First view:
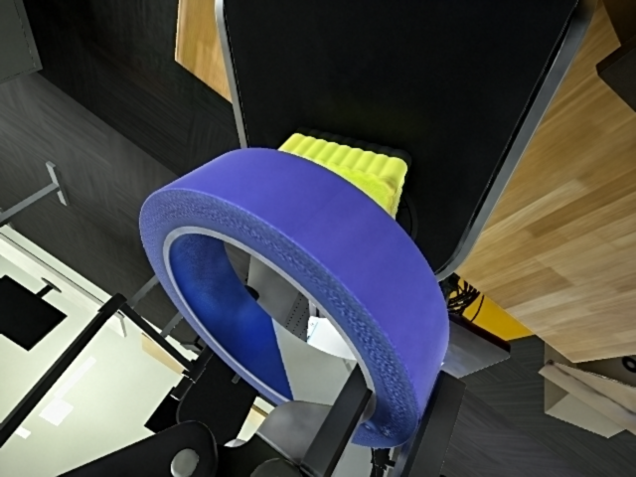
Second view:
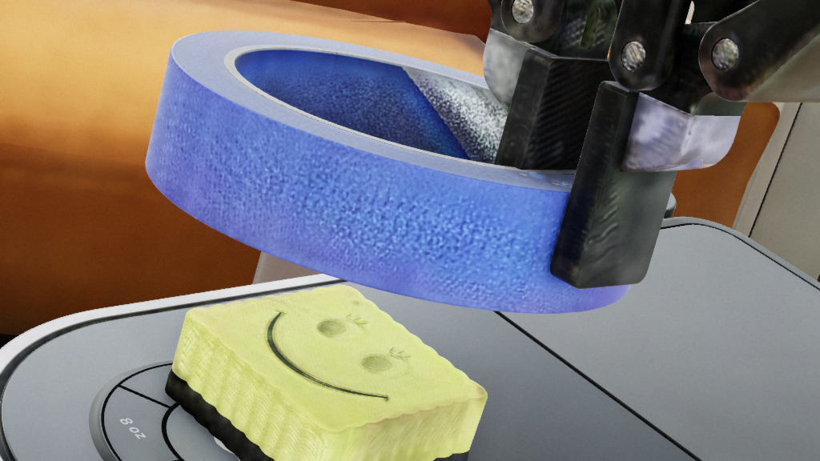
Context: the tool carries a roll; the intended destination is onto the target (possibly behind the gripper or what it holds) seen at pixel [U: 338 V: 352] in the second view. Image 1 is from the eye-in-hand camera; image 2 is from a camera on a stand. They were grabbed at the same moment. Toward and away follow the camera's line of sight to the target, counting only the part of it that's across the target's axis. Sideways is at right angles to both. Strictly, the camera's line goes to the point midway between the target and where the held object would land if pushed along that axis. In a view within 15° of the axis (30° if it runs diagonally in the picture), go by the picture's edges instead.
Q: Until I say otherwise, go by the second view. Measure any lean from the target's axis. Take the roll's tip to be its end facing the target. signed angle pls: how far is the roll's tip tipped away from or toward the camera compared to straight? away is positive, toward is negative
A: -8°

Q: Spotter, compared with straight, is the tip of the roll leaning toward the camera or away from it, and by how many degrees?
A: Toward the camera, 8°

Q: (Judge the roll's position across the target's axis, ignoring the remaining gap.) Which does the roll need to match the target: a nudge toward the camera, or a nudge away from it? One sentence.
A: It needs a nudge away from the camera.

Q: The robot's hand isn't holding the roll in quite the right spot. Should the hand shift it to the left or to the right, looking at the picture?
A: It should shift it to the left.

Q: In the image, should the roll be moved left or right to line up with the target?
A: Left

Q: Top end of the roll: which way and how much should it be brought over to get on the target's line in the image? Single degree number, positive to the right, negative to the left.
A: 2°
